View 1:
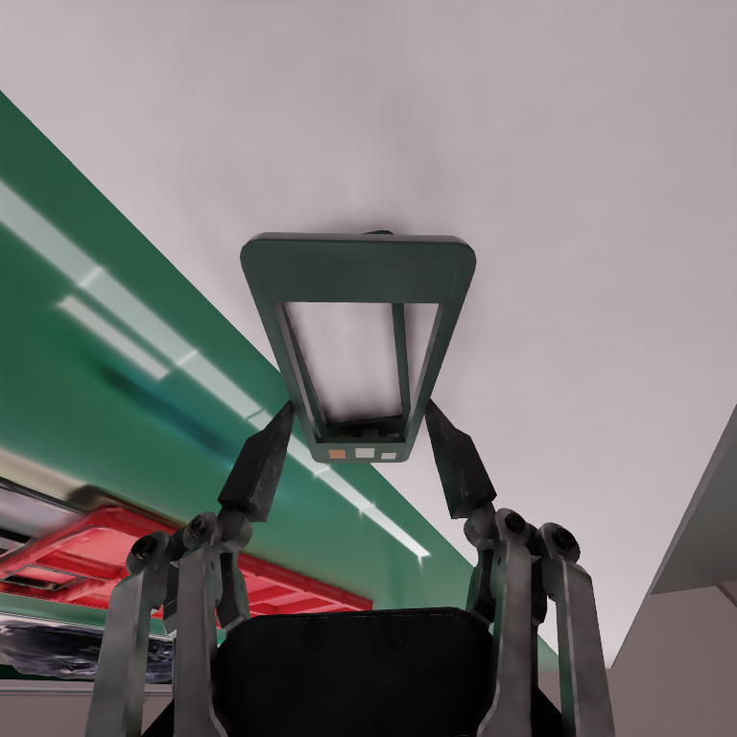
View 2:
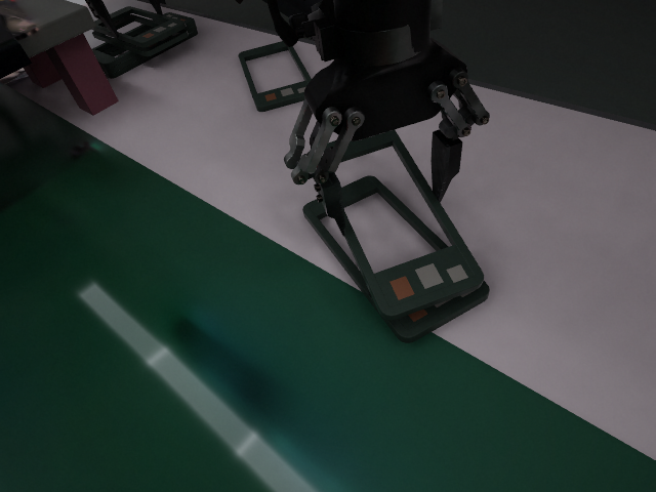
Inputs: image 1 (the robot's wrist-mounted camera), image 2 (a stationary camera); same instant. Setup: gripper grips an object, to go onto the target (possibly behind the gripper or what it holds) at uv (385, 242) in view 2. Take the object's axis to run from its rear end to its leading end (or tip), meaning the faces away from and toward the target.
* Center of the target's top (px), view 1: [352, 376]
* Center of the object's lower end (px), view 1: [360, 393]
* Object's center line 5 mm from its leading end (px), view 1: [360, 400]
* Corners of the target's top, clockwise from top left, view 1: [244, 253], [399, 225], [414, 445], [328, 455]
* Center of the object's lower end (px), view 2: [387, 213]
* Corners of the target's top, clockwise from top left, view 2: [298, 206], [372, 172], [495, 289], [404, 342]
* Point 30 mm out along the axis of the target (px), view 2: [383, 216]
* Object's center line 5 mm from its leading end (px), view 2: [387, 209]
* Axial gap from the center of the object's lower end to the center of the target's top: 2.5 cm
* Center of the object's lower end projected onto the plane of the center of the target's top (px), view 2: [388, 235]
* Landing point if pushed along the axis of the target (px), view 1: [360, 369]
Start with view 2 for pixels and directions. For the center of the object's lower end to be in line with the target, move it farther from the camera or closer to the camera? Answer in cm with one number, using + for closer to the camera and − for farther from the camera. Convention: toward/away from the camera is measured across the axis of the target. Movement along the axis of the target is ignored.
0.8
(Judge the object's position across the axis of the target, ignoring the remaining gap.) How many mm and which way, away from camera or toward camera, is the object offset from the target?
8 mm away from the camera.
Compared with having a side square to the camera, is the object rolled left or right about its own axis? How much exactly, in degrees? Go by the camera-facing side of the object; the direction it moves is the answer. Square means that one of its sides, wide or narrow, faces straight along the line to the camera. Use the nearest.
Right, 26°
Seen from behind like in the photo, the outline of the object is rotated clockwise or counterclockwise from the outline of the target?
clockwise
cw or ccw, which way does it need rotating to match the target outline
ccw
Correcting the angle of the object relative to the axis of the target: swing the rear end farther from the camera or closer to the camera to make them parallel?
Farther
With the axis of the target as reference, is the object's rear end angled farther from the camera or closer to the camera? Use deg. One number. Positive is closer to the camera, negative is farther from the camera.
11
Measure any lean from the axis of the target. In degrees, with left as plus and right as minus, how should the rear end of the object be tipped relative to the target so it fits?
+4°
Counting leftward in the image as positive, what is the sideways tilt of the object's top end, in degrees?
-4°
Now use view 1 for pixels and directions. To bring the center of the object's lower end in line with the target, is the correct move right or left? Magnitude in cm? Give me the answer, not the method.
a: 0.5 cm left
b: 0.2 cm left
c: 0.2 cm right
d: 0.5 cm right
a
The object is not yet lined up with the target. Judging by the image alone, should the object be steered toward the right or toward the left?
Toward the left
